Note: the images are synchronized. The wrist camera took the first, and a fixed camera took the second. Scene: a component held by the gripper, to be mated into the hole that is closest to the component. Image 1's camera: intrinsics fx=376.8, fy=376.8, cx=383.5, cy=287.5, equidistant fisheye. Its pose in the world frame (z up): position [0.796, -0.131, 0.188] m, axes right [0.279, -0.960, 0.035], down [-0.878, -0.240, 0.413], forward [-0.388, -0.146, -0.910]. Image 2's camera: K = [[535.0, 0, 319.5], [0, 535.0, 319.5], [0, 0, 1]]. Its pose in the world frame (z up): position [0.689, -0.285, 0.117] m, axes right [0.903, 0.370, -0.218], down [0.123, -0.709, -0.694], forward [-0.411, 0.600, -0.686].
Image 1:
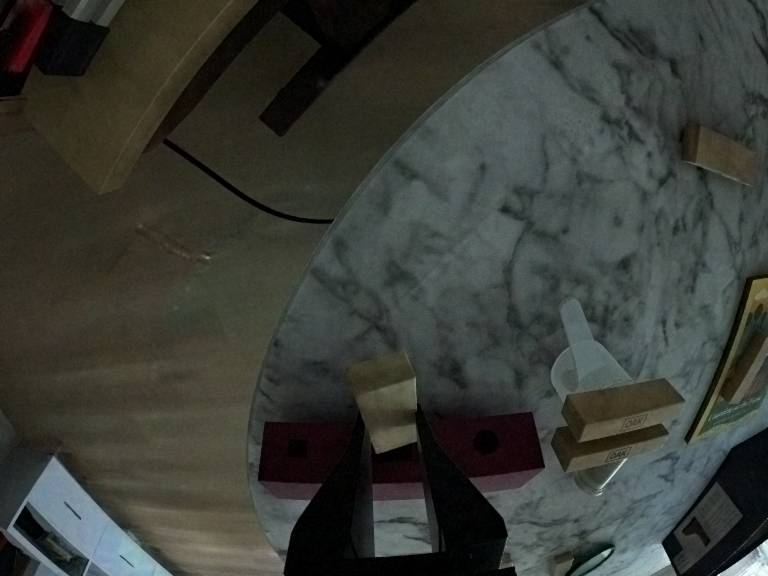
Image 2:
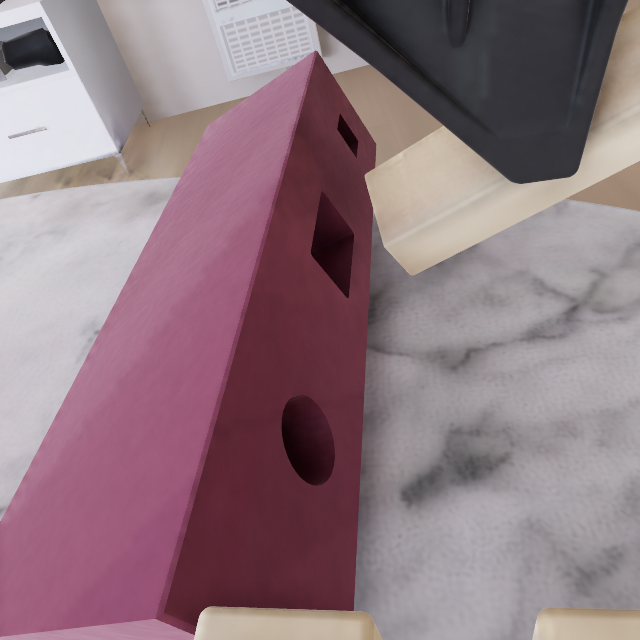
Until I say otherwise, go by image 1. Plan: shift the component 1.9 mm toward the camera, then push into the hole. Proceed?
Not yet. Tilt the component's rear end 5 degrees right, pivoting on its leading end. Turn it 15 degrees clockwise, as seen from its rear end. Then make that move, and slide it straight in.

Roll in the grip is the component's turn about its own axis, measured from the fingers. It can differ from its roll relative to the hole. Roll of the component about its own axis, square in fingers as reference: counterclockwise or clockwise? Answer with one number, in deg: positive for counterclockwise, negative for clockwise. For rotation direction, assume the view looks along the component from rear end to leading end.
14
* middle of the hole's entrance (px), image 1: [392, 448]
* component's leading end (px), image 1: [393, 437]
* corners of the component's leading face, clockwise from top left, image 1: [368, 432], [410, 419], [418, 441], [375, 455]
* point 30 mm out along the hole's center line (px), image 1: [394, 429]
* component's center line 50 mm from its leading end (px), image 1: [385, 399]
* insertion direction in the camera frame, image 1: [-0.01, 0.69, 0.72]
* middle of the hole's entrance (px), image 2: [334, 242]
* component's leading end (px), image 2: [386, 225]
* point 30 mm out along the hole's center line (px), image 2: [446, 188]
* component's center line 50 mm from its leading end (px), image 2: [600, 104]
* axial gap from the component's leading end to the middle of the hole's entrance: 13.7 mm
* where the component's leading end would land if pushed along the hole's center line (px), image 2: [338, 248]
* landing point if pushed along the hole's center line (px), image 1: [392, 445]
